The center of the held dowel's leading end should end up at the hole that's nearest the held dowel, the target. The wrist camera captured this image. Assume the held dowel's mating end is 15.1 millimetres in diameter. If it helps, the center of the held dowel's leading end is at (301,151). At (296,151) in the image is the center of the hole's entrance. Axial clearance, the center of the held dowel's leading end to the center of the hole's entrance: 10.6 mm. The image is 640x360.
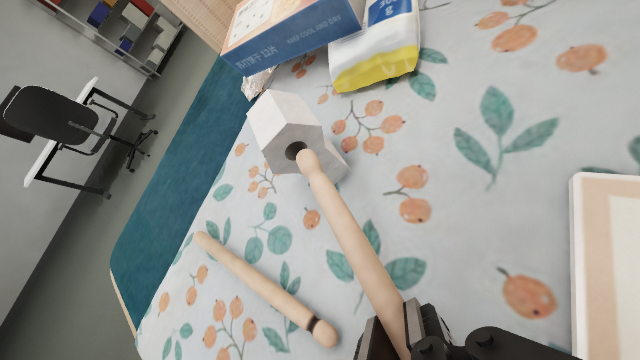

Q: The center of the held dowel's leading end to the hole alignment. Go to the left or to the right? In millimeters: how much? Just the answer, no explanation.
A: left, 3.7 mm
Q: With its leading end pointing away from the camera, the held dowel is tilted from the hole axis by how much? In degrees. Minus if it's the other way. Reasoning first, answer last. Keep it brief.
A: Leading end at (301,151)
50 mm back along its center line: (335,210)
If it were straight, that would be at (332,203)
The difference has a component of 10.5 px further from the camera
At about 0.8 px/mm, that's 10.5 / 0.8 = 13.1 mm
Its rear end leans asin(13.1 / 50) = 15° that way, so its leading end points nearer to the camera
Answer: -15
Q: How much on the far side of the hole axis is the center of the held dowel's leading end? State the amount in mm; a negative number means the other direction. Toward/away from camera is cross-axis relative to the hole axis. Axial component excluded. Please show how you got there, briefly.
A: Leading end at (301,151), hole at (296,151)
Gap along the axis ≈ 10.6 mm
Pushed straight in, it lands at (296,142)
Its miss has a component of 7.3 px nearer to the camera
Scale that way ≈ 0.97 px/mm
Offset = 7.3 / 0.97 = 7.5 mm
Answer: -7.5
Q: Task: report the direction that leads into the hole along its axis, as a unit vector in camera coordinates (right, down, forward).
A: [-0.40, -0.69, 0.60]
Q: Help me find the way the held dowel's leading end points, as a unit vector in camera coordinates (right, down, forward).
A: [-0.46, -0.81, 0.37]
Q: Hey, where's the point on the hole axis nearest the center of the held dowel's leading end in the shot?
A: (301,159)
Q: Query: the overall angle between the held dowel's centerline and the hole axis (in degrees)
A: 15°
